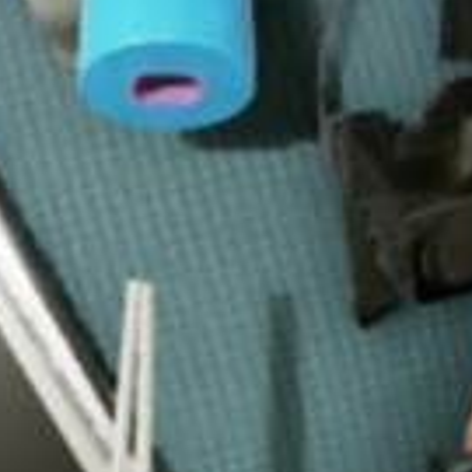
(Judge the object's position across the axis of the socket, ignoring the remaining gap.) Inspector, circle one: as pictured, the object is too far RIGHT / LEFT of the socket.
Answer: Left

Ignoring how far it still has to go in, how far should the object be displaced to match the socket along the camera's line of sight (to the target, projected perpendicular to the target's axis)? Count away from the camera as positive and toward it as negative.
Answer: +3 mm

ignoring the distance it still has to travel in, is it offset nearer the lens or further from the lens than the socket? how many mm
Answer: nearer the lens, 3 mm

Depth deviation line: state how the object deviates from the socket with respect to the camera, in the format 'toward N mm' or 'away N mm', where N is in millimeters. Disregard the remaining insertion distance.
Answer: toward 3 mm

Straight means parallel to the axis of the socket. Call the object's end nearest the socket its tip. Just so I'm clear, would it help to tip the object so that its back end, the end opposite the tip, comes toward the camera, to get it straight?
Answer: Yes

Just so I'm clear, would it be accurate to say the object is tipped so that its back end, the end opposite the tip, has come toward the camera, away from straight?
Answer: No
